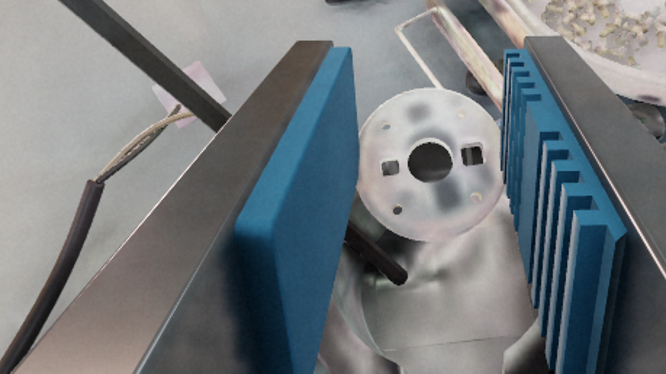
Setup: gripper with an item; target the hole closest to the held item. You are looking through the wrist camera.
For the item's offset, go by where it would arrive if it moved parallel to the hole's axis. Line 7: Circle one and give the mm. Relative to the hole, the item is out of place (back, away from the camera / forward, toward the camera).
Back, away from the camera, 12 mm
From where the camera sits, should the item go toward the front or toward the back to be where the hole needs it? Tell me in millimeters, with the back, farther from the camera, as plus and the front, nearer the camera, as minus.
-12 mm
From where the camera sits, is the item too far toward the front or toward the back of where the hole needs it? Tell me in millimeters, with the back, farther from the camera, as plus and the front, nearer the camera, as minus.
+12 mm
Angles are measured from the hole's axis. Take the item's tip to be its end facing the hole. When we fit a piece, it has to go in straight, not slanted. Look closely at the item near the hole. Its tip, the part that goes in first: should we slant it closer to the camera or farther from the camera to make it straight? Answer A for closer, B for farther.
A
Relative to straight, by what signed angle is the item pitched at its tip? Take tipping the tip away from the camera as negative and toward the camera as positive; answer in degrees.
-17°
